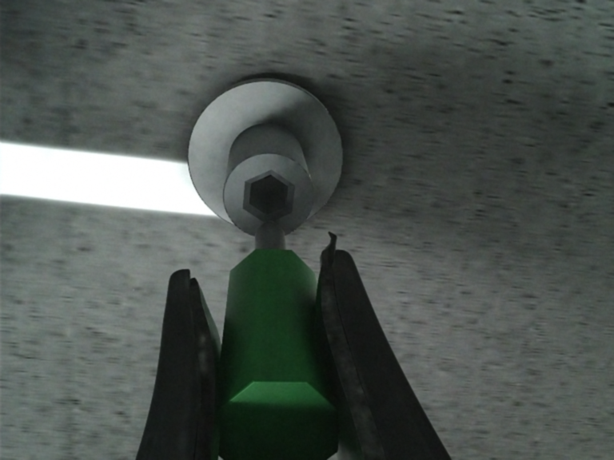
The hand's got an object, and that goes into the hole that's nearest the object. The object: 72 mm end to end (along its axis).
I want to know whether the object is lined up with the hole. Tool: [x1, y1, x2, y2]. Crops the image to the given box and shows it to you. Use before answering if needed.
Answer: [200, 140, 360, 300]
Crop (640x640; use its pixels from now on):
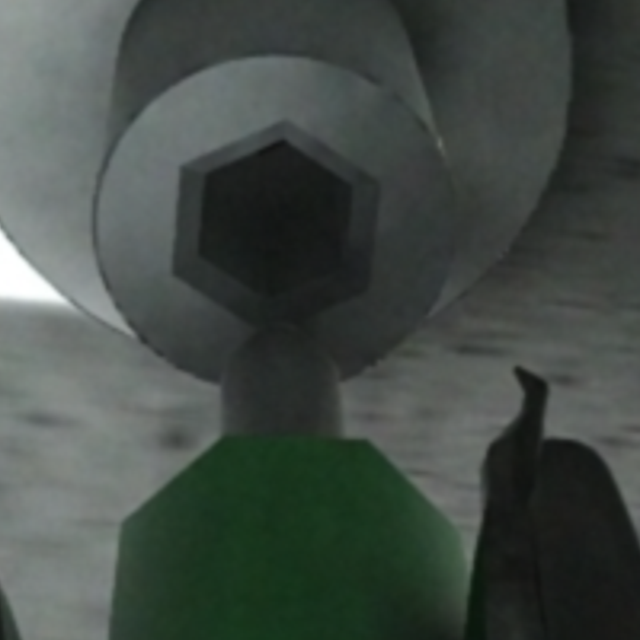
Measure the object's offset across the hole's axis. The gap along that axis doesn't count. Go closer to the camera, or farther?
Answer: Closer.
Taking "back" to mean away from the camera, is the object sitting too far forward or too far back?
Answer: too far back
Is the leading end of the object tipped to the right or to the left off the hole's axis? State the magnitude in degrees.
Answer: 1° right
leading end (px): (278, 343)
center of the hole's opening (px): (276, 229)
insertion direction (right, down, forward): [-0.08, -0.38, 0.92]
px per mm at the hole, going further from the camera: 15.7
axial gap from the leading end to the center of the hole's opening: 0.9 mm
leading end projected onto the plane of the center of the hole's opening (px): (278, 338)
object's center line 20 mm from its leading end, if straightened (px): (287, 482)
